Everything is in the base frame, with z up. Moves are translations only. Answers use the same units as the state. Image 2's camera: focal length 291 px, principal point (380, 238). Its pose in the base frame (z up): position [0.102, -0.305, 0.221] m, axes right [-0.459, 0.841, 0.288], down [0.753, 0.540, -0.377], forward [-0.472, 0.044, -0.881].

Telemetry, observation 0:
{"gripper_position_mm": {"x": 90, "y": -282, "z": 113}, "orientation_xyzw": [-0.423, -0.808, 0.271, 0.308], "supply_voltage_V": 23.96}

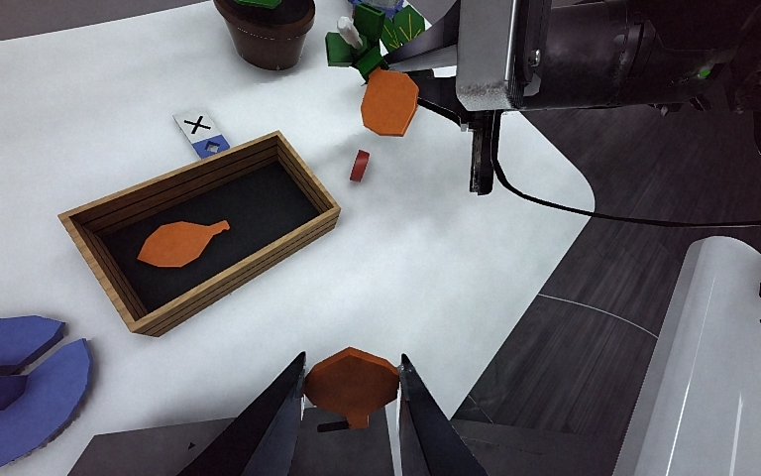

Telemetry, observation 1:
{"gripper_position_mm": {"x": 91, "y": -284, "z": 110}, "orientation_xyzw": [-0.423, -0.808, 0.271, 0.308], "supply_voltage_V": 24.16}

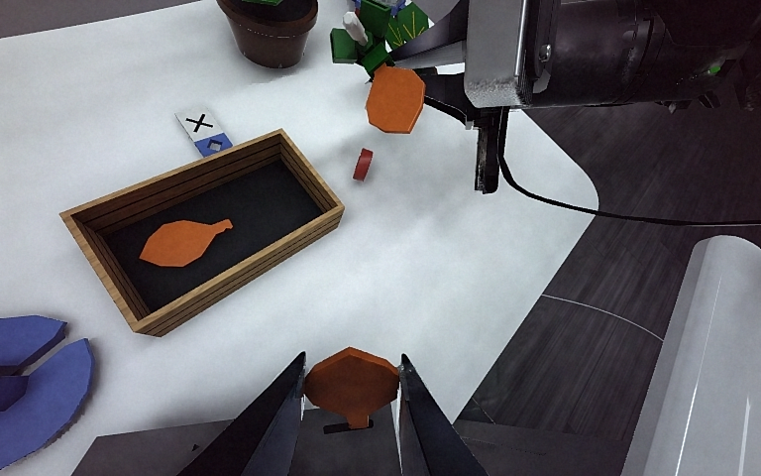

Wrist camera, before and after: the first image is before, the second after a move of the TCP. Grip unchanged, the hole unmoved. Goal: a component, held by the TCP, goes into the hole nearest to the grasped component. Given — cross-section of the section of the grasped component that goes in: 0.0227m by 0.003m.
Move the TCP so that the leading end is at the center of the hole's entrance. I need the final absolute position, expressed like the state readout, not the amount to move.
{"x": 95, "y": -282, "z": 88}

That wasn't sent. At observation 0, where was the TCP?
{"x": 90, "y": -282, "z": 113}
